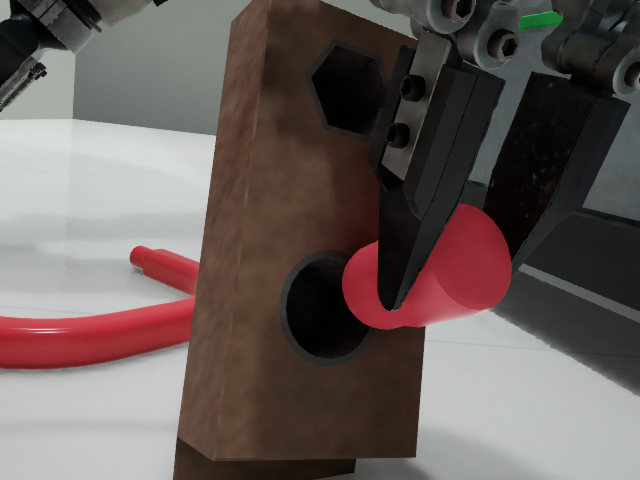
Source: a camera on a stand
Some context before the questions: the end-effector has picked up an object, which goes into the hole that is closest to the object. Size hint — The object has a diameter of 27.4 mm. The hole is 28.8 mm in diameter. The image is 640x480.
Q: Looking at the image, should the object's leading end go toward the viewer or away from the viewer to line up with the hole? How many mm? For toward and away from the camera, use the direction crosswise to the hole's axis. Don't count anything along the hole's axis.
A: Toward, 13.5 mm

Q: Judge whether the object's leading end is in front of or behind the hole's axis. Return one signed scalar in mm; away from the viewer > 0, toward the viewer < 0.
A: 13.5

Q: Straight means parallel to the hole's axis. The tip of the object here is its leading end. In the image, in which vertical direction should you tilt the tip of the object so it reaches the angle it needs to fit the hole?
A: Up

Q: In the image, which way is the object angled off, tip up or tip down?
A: Tip down
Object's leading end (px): [376, 288]
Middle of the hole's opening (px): [331, 307]
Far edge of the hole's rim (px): [373, 307]
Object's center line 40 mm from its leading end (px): [469, 256]
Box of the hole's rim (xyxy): [285, 257, 373, 359]
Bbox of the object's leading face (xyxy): [342, 249, 409, 328]
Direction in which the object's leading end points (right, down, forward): [-0.48, 0.26, 0.84]
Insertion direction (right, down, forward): [-0.50, 0.08, 0.86]
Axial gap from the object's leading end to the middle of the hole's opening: 3.3 mm
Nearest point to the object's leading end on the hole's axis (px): [337, 307]
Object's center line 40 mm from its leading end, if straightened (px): [474, 286]
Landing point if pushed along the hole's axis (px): [370, 288]
